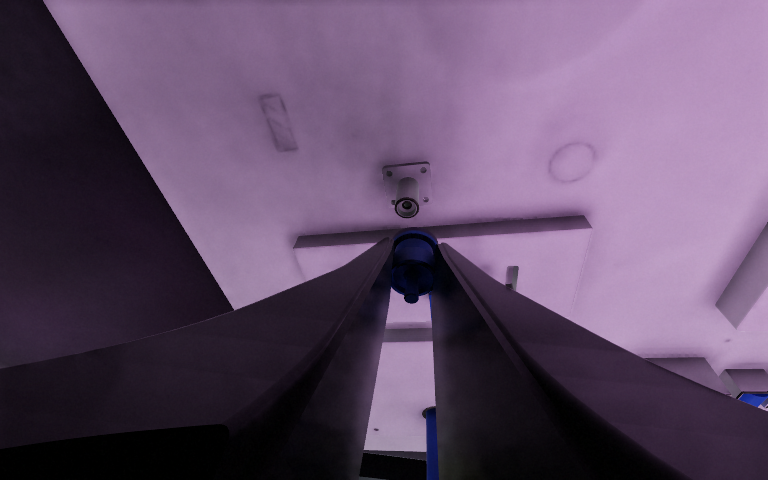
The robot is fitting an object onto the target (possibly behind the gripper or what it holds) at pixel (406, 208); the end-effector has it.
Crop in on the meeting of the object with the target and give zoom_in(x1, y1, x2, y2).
zoom_in(320, 150, 470, 300)
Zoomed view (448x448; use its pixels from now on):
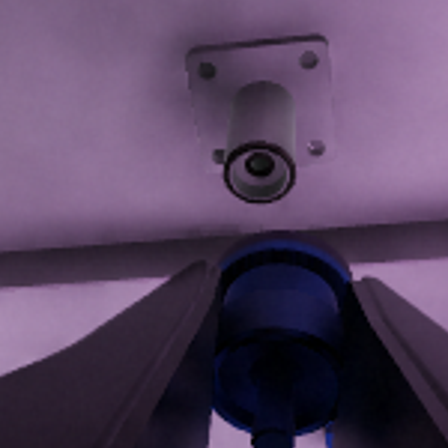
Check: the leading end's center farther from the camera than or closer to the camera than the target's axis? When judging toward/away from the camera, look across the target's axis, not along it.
Farther
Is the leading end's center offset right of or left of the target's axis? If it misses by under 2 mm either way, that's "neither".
Right
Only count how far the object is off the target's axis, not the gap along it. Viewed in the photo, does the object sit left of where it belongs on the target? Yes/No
No
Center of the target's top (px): (259,175)
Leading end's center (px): (281,286)
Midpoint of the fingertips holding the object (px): (275,303)
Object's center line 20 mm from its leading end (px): (273,427)
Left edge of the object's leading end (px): (209,282)
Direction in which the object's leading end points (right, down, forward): [0.10, -0.59, 0.80]
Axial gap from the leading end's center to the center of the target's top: 17.7 mm
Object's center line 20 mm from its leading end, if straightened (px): (278,432)
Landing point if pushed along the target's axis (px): (283,188)
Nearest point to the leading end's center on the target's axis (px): (254,271)
